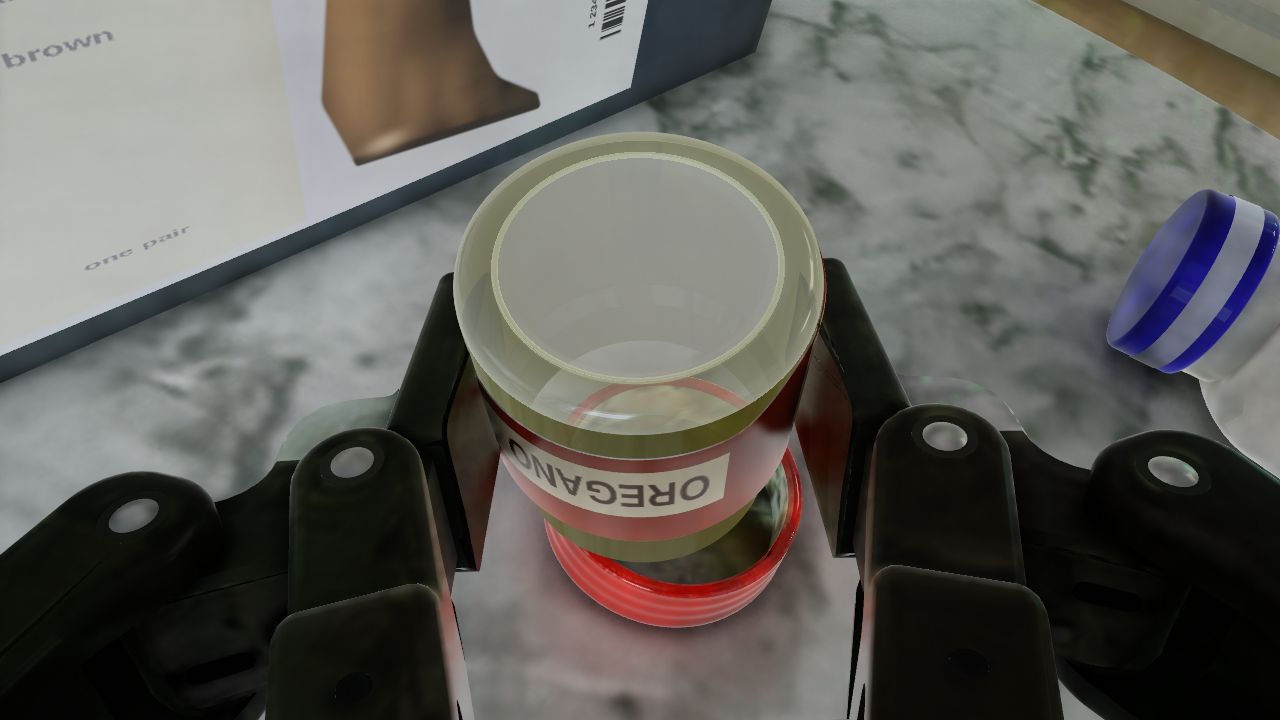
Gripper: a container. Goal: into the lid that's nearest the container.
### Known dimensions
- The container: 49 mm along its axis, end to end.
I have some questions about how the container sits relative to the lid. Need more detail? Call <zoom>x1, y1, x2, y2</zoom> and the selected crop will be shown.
<zoom>200, 30, 890, 720</zoom>
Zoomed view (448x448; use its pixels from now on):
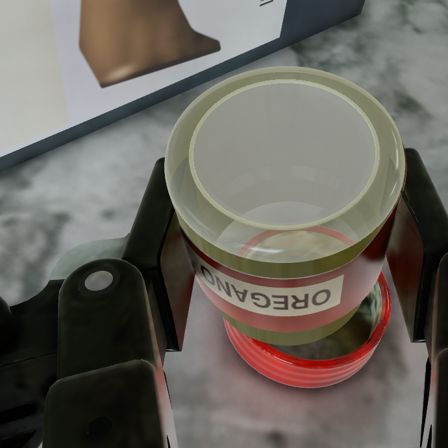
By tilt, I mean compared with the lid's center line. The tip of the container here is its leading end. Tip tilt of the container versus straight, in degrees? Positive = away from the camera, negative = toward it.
+9°
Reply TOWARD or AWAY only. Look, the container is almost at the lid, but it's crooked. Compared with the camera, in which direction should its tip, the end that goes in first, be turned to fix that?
TOWARD
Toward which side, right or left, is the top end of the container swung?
left
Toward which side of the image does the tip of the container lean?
Right
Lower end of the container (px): (287,268)
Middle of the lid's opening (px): (311,288)
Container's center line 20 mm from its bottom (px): (286,227)
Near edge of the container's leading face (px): (263,342)
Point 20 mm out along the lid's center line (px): (327,244)
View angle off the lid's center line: 33 degrees
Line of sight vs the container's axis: 27 degrees
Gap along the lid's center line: 8 mm
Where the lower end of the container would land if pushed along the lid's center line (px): (282,284)
